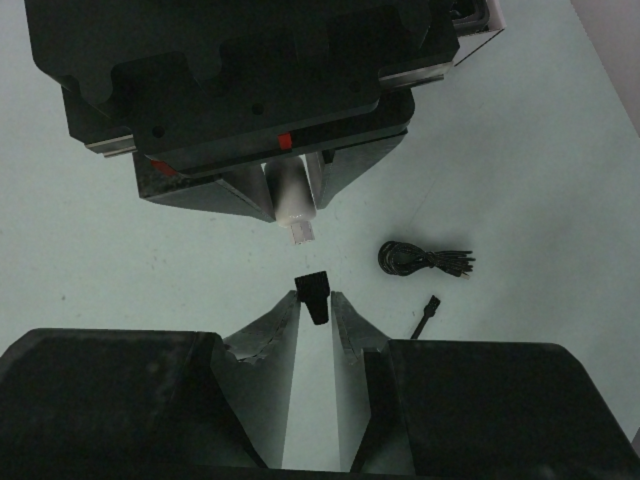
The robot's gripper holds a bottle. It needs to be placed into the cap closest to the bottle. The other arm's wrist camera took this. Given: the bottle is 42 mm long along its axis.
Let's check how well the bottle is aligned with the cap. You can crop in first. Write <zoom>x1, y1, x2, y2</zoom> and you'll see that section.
<zoom>240, 150, 390, 300</zoom>
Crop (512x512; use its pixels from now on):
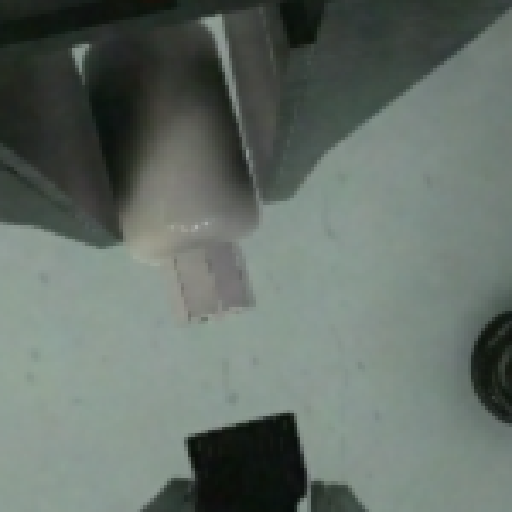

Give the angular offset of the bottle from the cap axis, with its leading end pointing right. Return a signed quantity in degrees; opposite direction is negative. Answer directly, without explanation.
1

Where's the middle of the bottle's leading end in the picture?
(216, 316)

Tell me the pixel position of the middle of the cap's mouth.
(238, 424)

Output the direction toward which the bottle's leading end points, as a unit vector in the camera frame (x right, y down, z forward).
[0.25, 0.96, -0.09]

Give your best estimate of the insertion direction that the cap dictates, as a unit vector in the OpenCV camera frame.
[0.24, 0.97, -0.09]

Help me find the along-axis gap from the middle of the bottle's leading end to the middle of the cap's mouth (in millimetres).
15.5 mm

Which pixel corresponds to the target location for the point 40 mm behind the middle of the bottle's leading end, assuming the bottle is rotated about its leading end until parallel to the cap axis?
(153, 51)

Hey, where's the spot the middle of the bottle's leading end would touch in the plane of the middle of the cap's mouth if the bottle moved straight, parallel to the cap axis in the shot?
(241, 423)

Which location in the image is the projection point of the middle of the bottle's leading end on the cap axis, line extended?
(213, 317)
